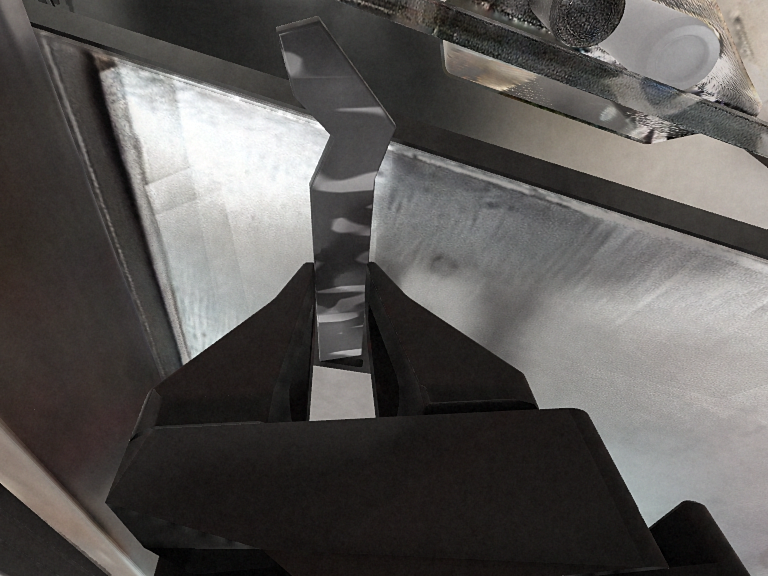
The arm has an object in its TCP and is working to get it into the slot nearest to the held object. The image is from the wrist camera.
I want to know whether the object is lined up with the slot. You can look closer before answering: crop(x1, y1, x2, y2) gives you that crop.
crop(250, 200, 460, 410)
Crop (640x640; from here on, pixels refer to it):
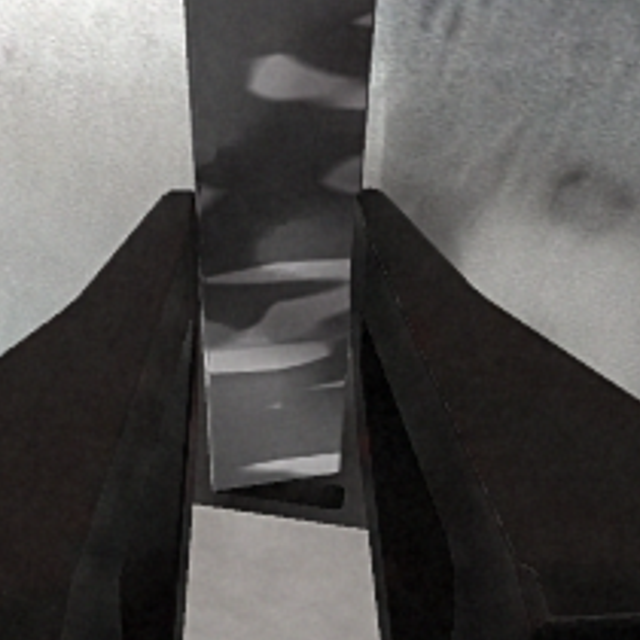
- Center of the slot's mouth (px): (278, 488)
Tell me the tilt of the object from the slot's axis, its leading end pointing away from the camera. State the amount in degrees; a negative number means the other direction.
9
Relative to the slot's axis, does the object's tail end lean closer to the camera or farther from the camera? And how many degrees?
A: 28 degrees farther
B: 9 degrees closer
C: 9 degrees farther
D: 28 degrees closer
B
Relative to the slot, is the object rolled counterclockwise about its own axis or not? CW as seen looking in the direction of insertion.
Yes
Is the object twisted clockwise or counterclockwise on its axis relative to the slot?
Counterclockwise
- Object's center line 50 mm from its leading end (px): (278, 247)
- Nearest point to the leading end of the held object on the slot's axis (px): (278, 482)
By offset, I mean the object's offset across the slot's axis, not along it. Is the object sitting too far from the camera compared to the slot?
Yes
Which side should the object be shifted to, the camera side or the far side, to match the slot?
The camera side, 1.7 mm.
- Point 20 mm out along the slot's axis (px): (280, 393)
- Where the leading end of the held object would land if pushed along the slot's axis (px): (275, 479)
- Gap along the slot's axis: 1.5 mm
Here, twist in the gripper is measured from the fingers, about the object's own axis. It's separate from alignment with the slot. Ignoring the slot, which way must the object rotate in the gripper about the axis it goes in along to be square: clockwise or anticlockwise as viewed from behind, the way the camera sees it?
clockwise
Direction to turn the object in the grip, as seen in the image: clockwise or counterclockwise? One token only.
clockwise
